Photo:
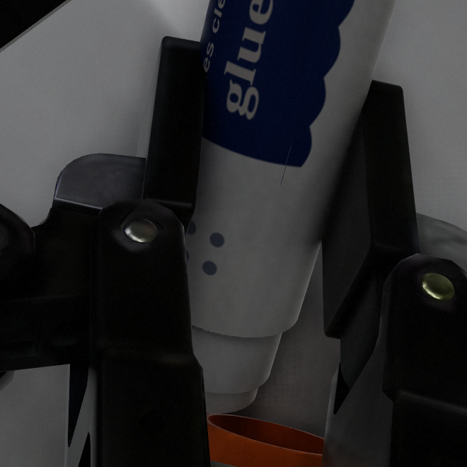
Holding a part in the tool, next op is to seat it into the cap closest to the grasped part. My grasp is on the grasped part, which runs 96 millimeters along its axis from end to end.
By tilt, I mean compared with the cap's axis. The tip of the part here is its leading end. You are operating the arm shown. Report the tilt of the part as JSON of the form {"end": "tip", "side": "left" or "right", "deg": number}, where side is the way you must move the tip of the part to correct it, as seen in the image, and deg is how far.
{"end": "tip", "side": "right", "deg": 3}
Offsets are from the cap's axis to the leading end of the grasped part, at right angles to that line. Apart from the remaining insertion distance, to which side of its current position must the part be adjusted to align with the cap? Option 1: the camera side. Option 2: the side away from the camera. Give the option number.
2
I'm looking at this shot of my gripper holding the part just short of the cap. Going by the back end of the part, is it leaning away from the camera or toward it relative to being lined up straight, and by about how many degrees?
Toward the camera, 25°
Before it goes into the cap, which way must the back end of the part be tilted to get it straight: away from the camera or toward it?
The back end must be tilted 25° away from the camera.
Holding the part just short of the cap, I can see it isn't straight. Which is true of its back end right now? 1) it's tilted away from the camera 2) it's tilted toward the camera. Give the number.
2
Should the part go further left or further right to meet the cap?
right
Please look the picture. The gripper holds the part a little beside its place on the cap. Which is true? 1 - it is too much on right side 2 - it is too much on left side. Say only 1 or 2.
2
